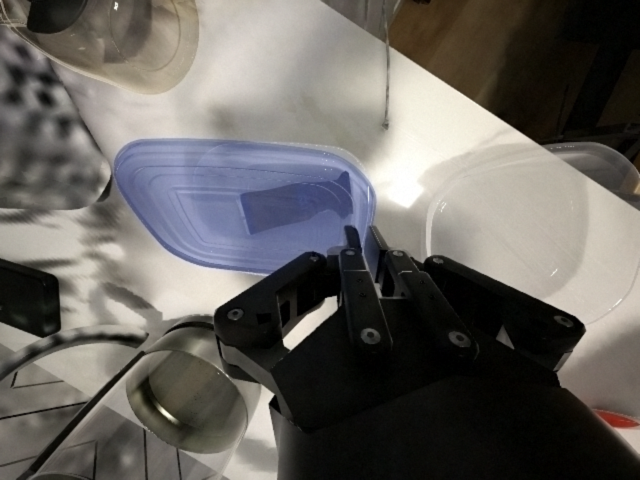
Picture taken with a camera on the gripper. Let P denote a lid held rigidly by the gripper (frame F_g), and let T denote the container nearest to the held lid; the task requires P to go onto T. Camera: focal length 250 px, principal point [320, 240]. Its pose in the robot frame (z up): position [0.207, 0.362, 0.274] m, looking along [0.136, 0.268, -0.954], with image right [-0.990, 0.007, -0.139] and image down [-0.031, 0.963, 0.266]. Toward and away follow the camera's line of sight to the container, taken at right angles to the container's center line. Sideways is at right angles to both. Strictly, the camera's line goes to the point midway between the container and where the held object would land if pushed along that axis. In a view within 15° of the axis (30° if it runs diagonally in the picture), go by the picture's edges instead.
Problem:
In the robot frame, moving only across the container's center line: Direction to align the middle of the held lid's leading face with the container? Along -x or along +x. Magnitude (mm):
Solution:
-x, 4.8 mm

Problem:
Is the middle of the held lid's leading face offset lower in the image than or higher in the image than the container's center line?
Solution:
Higher

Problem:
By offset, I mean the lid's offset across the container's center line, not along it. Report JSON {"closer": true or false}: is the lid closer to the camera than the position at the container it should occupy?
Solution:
{"closer": false}

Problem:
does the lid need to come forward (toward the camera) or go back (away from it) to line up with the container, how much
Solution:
forward, 3.4 mm

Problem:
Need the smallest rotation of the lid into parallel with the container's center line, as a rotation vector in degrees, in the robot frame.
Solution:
[35, 2, 0]

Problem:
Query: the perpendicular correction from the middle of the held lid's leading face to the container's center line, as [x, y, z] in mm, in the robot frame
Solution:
[-4.8, 2.0, 0.0]

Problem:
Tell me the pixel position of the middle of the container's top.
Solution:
[277, 215]

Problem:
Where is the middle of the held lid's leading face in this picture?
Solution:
[253, 222]

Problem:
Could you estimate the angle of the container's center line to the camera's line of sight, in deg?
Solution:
20°

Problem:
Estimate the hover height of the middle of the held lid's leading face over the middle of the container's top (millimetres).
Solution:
40.5 mm

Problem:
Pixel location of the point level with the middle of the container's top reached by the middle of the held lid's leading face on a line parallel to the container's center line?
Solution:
[272, 212]
